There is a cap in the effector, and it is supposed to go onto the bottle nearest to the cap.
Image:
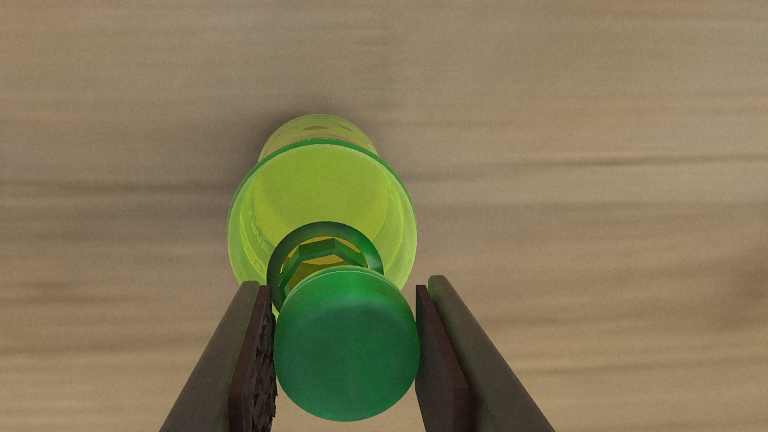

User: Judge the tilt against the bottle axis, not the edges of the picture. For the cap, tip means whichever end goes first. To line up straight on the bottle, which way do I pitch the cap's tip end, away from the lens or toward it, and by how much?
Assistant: Away from the lens, 5.3°
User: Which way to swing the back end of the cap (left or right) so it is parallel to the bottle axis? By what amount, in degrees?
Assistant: right, 1.0°
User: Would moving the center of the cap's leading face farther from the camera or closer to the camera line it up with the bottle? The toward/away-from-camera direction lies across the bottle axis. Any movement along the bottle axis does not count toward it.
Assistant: farther
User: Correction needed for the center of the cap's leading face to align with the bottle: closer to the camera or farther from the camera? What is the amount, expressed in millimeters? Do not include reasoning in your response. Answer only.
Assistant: farther, 1.6 mm
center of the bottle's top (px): [326, 294]
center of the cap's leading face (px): [345, 326]
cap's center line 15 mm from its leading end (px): [347, 361]
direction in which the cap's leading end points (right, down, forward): [-0.09, -0.31, 0.95]
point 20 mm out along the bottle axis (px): [328, 323]
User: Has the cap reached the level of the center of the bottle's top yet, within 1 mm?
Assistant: no
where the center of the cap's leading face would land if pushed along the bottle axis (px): [340, 287]
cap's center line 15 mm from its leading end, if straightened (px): [348, 355]
